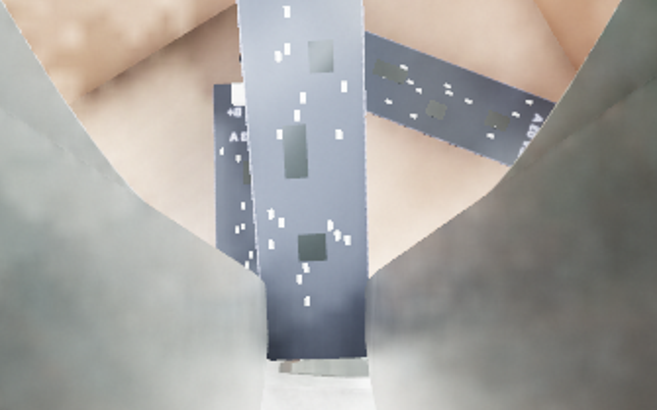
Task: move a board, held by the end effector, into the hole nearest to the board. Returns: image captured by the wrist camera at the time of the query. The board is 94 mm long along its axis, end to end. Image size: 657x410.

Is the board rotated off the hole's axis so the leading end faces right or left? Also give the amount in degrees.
4° right
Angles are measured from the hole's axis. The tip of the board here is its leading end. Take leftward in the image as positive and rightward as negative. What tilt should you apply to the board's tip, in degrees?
4°
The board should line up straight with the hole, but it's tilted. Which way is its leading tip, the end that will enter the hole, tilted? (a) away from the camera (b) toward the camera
b
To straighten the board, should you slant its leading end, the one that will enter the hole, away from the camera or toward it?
away
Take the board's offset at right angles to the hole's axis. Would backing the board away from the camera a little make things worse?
No
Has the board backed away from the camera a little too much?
No
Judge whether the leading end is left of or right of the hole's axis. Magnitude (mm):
7.0 mm left
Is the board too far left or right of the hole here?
left
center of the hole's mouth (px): (354, 367)
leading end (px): (318, 358)
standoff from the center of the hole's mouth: 2.7 mm
